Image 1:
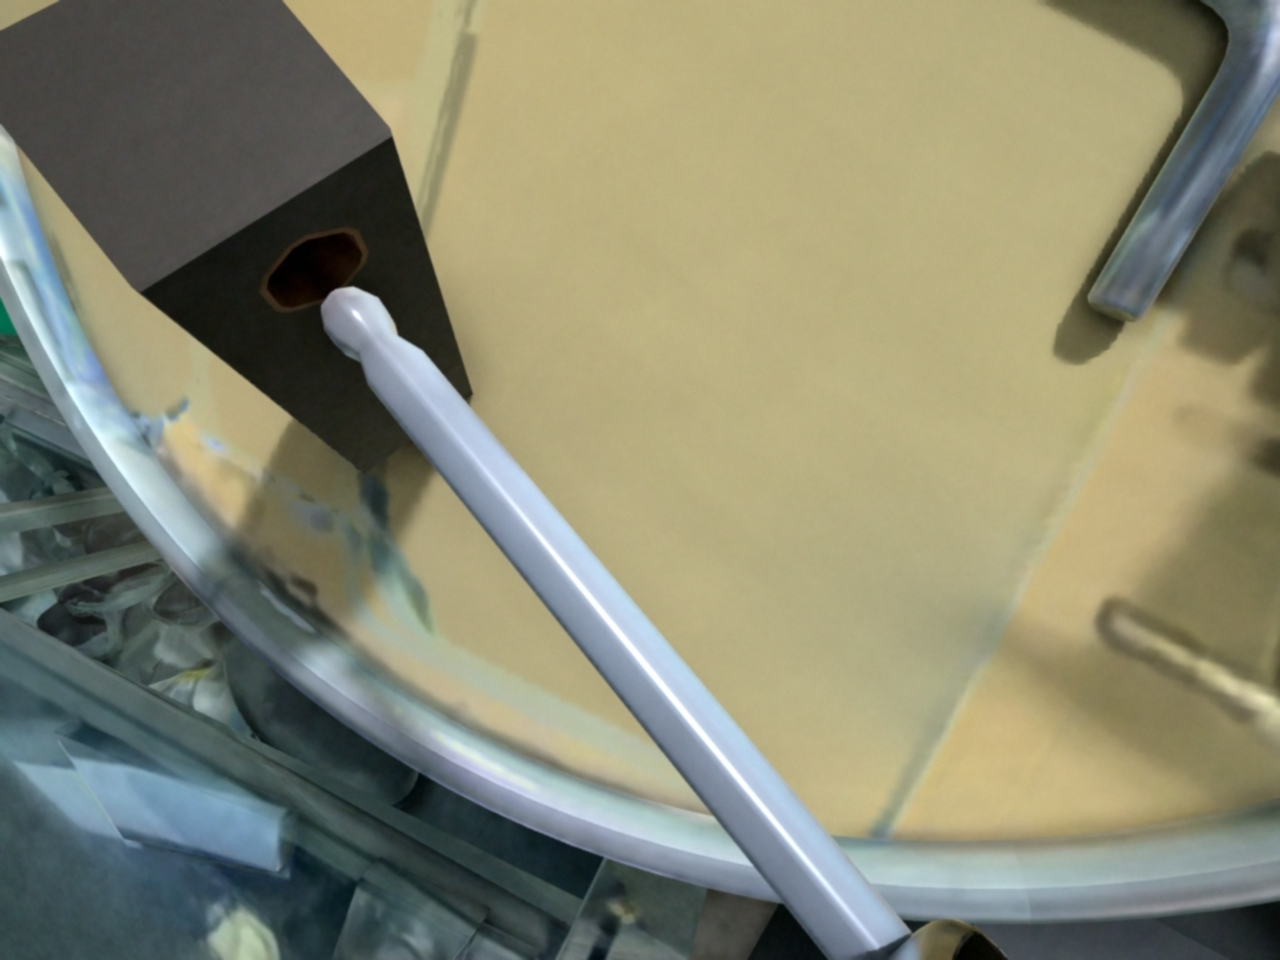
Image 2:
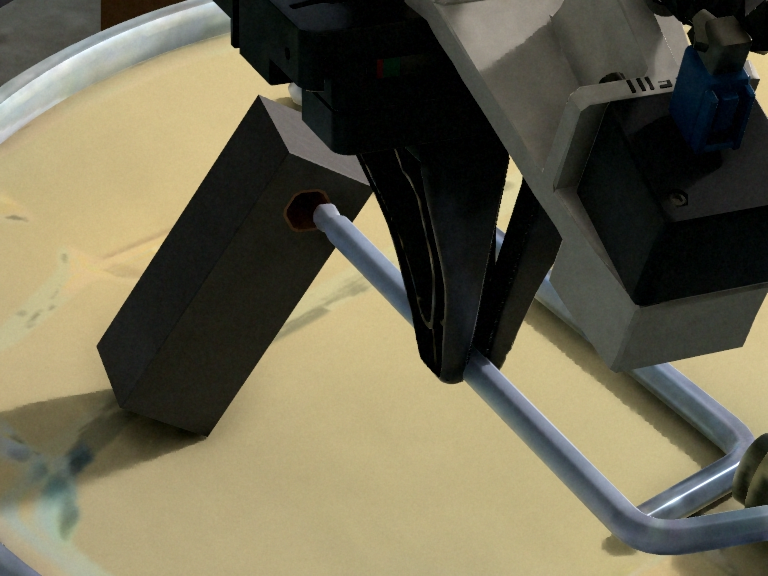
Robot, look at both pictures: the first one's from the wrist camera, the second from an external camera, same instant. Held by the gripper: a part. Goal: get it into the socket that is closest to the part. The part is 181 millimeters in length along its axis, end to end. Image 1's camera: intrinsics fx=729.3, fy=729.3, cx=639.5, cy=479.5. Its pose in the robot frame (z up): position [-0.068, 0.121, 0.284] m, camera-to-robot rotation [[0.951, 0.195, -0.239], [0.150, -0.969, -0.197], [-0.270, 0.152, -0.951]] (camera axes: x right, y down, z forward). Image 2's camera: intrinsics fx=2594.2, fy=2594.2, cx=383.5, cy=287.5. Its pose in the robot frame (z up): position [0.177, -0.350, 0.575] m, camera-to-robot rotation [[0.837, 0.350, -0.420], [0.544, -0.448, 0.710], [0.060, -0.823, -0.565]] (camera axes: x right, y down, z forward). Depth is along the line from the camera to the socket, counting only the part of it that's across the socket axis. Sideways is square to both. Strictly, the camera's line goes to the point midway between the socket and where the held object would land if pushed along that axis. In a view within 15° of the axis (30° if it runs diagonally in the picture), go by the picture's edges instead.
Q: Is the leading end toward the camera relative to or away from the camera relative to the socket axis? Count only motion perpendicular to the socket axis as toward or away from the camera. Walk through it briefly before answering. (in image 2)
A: Image 2: leading end at (322, 212), socket at (308, 210)
Image 1: leading end at (342, 304), socket at (316, 271)
Let g be the gap along the axis, d the offset away from image 2's camera, and s the offset to the right in image 2
s ≈ 2.9 mm
In image 2 it looks 2.2 mm out along the axis: 0.6 g + 0.8 d = 2.2
In image 1 it looks 4.0 mm out along the axis: 0.87 g + 0.3 d - 0.4 s = 4.0
Solving: g = 6.7 mm, d = -2.3 mm
So: toward
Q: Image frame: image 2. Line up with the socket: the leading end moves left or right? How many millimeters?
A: left, 2.9 mm
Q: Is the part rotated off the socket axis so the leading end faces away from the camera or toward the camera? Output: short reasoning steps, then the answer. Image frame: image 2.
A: Leading end at (322, 212)
50 mm back along its center line: (399, 291)
If it were straight, that would be at (381, 323)
The difference has a component of 18.0 px toward the camera
At about 3.22 px/mm, that's 18.0 / 3.22 = 5.6 mm
Its tail end leans asin(5.6 / 50) = 6° that way, so its leading end points away from the camera
So: away
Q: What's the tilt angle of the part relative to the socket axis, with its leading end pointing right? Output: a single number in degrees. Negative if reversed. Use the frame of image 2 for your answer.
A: -9
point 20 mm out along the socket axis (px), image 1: (428, 406)
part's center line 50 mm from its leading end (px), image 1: (649, 675)
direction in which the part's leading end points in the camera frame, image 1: [-0.65, -0.72, 0.24]
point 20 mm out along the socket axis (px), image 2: (330, 252)
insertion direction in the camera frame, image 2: [-0.30, -0.55, 0.77]
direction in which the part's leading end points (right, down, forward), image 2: [-0.39, -0.40, 0.83]
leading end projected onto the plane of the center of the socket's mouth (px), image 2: (314, 198)
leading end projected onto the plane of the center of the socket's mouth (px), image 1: (303, 256)
